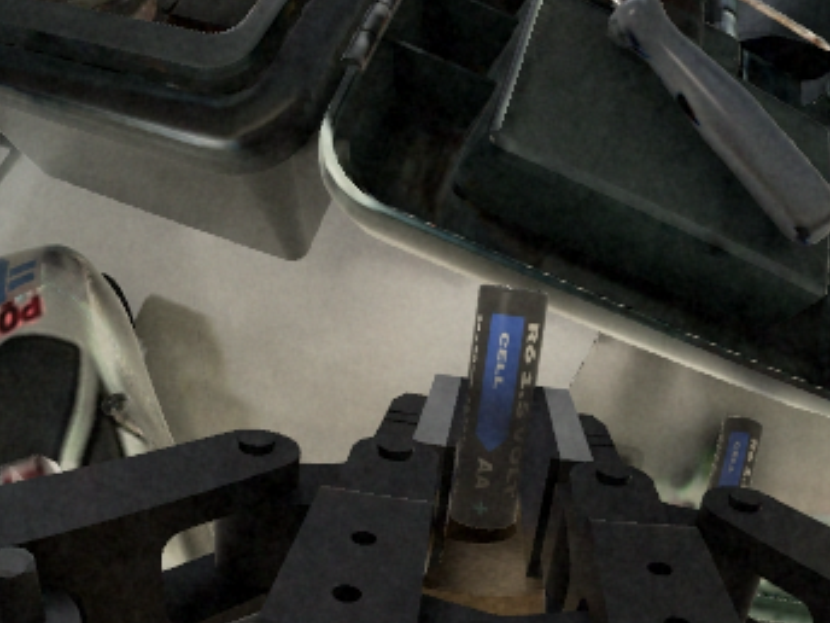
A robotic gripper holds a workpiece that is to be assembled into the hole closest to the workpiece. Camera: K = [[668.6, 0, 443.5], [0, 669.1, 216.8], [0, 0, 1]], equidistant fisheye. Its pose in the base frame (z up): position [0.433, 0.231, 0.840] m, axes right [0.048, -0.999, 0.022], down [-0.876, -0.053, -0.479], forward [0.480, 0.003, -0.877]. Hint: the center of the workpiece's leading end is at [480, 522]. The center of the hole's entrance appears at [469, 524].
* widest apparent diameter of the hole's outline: 94 px
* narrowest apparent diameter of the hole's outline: 33 px
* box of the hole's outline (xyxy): [423, 508, 516, 543]
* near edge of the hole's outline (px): [467, 542]
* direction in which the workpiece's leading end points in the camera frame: [-0.13, 0.99, -0.09]
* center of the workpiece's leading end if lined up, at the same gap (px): [471, 516]
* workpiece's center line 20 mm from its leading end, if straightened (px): [492, 431]
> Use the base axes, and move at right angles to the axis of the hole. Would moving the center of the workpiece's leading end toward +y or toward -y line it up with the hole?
+y
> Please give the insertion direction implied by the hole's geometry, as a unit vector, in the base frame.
[-0.91, 0.06, -0.41]
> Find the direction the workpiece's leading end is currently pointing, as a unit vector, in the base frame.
[-0.91, 0.08, -0.40]
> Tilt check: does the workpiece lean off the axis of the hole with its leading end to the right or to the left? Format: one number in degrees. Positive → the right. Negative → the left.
-1
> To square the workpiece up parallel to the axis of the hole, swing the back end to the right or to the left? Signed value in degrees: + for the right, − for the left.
-1
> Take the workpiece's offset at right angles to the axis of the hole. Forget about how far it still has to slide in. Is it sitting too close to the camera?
Yes
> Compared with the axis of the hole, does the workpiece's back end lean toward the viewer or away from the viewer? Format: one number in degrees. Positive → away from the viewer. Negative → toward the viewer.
+1
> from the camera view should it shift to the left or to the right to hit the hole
to the left
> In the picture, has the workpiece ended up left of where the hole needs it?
No
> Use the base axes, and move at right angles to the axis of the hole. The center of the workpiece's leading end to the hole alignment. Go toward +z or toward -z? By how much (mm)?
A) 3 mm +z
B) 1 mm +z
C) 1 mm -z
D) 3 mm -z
D
